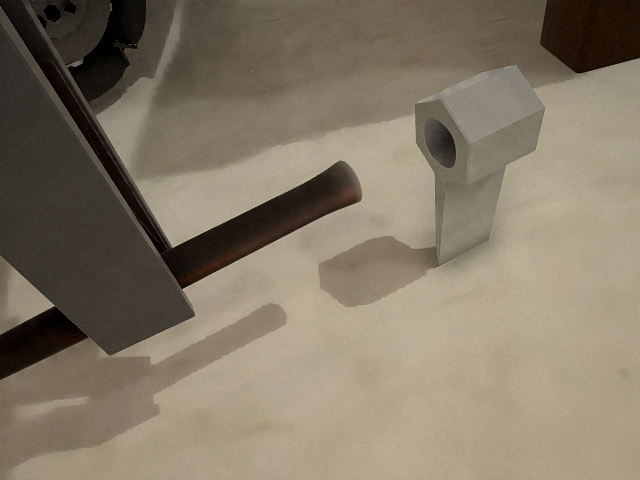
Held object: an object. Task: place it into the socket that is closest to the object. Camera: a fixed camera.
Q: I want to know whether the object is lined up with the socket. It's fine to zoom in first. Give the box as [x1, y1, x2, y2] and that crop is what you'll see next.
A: [200, 0, 510, 310]
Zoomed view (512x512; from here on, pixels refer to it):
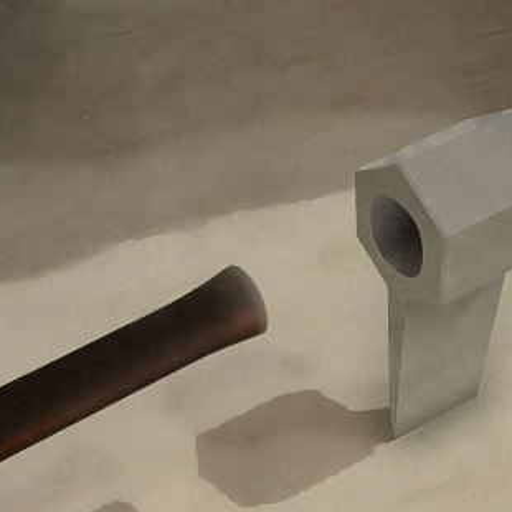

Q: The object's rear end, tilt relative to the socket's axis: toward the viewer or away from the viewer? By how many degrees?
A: 0 degrees

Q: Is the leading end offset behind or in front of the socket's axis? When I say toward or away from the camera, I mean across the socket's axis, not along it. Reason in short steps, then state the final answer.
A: Leading end at (254, 295), socket at (395, 236)
Gap along the axis ≈ 25.2 mm
Pushed straight in, it lands at (389, 231)
Its miss has a component of 3.4 px away from the viewer
Scale that way ≈ 3.07 px/mm
Offset = 3.4 / 3.07 = 1.1 mm
Final answer: Behind

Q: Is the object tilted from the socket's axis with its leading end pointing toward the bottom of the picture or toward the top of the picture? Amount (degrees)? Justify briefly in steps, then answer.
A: Leading end at (254, 295)
30 mm back along its center line: (82, 382)
If it were straight, that would be at (80, 378)
The difference has a component of 4.6 px toward the bottom of the picture
At about 6.68 px/mm, that's 4.6 / 6.68 = 0.7 mm
Its rear end leans asin(0.7 / 30) = 1° that way, so its leading end points toward the top of the picture
Final answer: Up, 1 degree

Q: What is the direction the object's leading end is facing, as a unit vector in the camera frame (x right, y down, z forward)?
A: [0.88, -0.46, 0.16]

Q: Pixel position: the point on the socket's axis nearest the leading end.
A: (259, 301)
